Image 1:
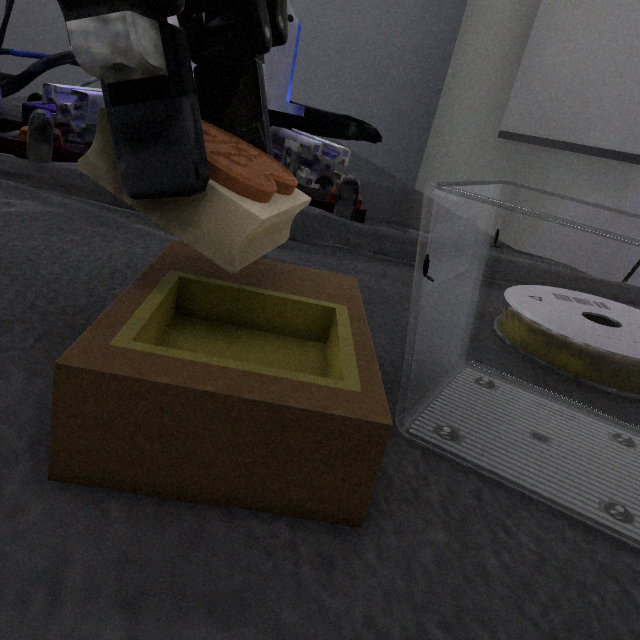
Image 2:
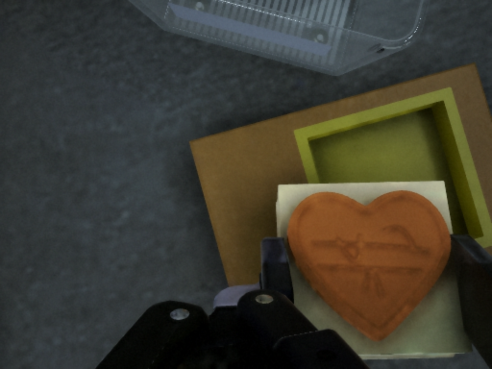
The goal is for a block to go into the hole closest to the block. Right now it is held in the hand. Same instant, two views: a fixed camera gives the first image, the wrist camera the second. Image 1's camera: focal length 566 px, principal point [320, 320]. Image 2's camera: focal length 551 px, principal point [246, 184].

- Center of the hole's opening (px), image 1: [250, 321]
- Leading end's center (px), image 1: [194, 209]
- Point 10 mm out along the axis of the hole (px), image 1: [256, 288]
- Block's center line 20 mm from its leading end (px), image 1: [224, 151]
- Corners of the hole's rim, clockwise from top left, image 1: [179, 276], [335, 307], [344, 381], [131, 340]
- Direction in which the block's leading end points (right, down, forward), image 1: [-0.52, 0.77, 0.38]
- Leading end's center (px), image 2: [359, 276]
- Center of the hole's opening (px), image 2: [395, 186]
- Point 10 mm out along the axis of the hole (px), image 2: [403, 185]
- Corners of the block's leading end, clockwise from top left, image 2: [275, 203], [427, 200], [451, 357], [282, 361]
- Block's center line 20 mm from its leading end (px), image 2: [371, 261]
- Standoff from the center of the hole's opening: 22.4 mm
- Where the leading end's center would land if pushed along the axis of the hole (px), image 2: [346, 269]
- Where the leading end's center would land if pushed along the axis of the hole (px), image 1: [185, 278]

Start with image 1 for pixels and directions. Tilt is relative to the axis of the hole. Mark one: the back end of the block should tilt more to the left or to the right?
left

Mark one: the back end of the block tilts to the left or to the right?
right

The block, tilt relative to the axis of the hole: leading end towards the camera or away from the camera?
Away

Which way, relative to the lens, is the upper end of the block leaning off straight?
Toward the lens

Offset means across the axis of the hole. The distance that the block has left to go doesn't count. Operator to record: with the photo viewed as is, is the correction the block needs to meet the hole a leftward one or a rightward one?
Rightward

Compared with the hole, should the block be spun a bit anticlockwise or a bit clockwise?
anticlockwise

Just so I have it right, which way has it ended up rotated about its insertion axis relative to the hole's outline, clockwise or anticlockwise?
Clockwise

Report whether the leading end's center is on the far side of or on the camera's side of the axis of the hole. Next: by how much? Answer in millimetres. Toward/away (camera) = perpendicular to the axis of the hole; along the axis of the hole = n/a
Far side, 27.6 mm

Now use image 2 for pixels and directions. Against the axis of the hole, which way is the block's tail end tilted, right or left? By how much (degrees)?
Left, 1°
